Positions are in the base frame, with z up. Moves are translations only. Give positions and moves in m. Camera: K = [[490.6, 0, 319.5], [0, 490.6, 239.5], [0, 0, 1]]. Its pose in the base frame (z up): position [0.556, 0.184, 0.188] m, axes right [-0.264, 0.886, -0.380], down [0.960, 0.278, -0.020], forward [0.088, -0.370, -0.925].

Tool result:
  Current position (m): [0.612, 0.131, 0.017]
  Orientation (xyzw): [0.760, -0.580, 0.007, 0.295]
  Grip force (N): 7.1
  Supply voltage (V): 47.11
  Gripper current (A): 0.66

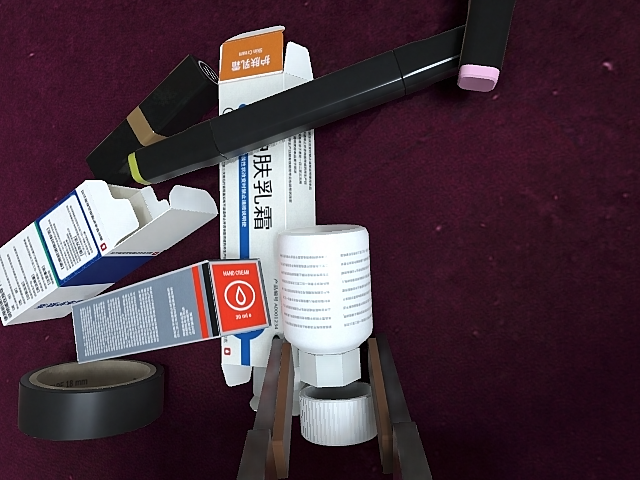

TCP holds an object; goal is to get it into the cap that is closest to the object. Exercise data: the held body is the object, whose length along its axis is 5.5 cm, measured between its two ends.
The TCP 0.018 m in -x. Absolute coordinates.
[0.594, 0.131, 0.017]
